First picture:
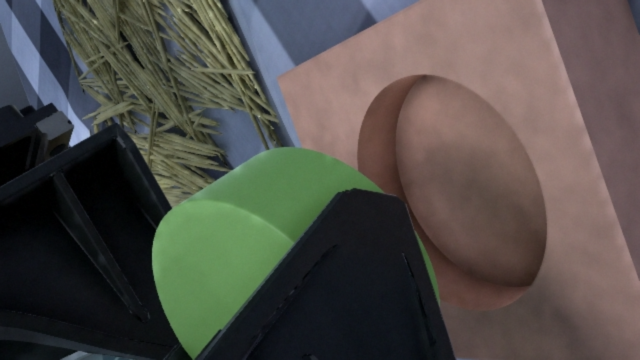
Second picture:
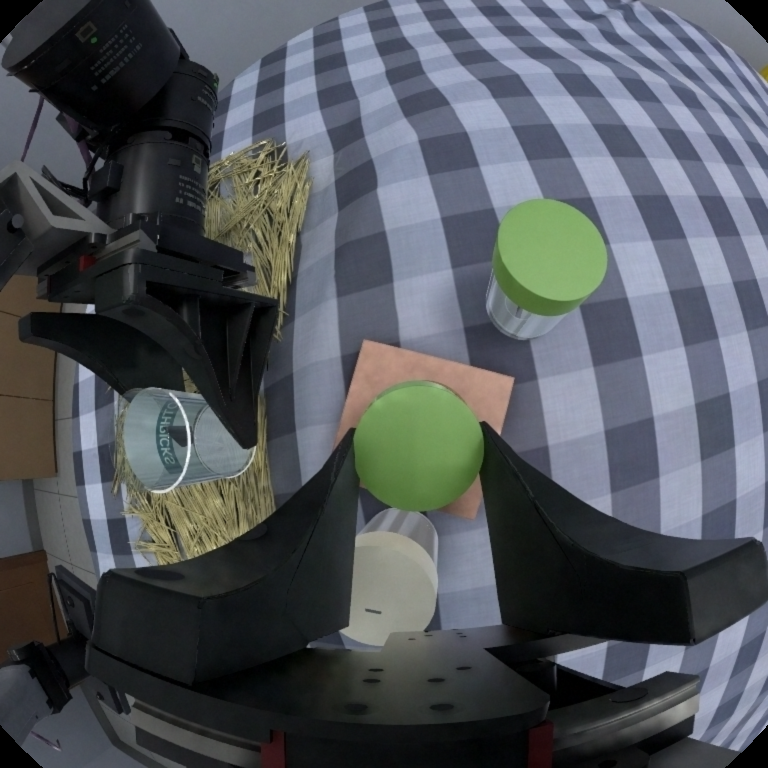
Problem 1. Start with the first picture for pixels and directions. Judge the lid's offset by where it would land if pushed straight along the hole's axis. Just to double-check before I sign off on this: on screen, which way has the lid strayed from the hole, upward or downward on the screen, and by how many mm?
Downward, 2.2 mm
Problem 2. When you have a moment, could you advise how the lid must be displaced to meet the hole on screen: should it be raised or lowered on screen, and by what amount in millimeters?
Raised, 2.2 mm
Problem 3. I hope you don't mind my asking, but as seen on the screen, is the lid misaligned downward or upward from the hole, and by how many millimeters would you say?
Downward, 2.2 mm
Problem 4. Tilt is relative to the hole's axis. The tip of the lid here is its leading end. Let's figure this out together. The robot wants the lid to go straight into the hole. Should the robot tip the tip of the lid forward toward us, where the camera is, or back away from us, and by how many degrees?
Forward toward us, 8 degrees.
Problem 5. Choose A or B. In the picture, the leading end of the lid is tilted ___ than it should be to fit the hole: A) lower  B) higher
B
